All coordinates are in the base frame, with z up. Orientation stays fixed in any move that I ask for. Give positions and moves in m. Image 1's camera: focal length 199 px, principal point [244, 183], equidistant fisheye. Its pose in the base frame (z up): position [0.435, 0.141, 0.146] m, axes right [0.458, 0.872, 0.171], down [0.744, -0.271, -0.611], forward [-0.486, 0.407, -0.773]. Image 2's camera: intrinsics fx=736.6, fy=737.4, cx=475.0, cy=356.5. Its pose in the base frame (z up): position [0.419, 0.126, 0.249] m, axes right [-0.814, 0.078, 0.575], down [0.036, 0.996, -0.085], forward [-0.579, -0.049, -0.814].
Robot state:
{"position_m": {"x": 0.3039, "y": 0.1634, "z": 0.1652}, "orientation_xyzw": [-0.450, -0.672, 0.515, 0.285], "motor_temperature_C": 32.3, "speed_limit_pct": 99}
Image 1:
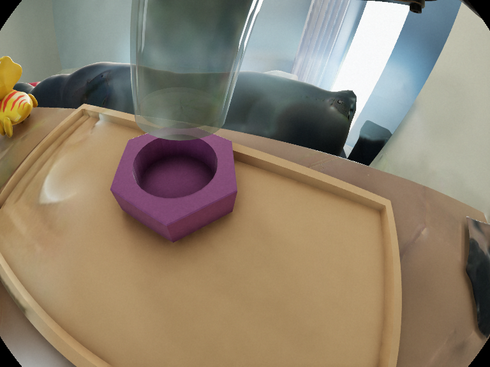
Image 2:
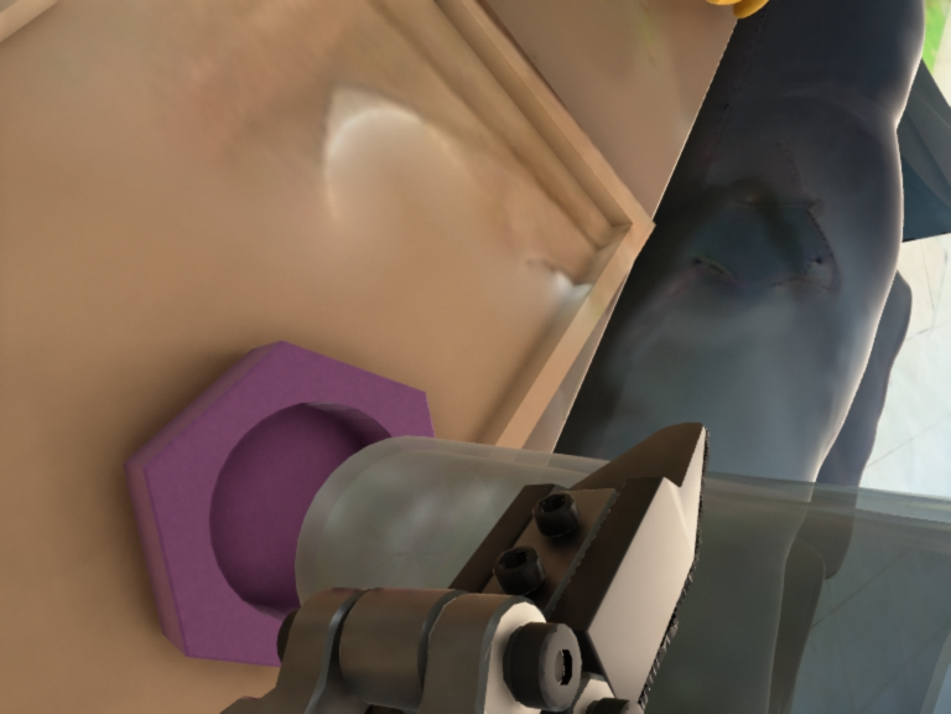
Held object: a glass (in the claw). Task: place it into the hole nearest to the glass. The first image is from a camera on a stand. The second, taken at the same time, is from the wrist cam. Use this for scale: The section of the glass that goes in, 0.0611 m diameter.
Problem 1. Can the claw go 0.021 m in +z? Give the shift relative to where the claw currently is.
{"x": 0.0000, "y": 0.0000, "z": 0.0210}

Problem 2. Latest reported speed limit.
99%
